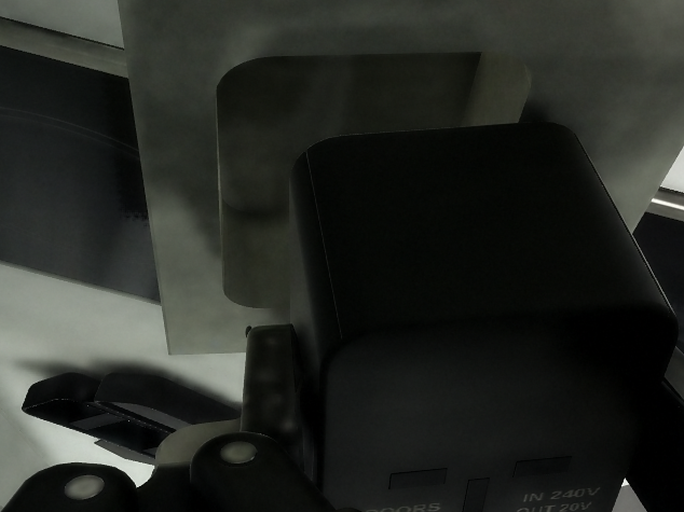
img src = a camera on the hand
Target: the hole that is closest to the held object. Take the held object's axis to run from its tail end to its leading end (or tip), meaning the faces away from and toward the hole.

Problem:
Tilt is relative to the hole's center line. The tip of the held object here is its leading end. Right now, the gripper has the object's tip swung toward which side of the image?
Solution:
Left
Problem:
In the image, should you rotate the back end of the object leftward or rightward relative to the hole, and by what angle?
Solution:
Leftward, 5°
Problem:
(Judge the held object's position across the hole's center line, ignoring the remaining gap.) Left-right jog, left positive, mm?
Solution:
9.3 mm
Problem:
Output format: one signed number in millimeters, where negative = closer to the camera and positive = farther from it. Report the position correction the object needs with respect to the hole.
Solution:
-12.2
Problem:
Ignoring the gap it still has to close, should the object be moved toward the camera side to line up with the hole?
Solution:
Yes
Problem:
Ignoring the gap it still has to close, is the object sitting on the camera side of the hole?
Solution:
No
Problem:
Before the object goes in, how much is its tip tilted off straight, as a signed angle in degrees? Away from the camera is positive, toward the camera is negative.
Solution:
+14°
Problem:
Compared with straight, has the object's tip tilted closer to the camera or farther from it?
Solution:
Farther from the camera.
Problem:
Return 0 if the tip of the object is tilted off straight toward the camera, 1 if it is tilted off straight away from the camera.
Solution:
1
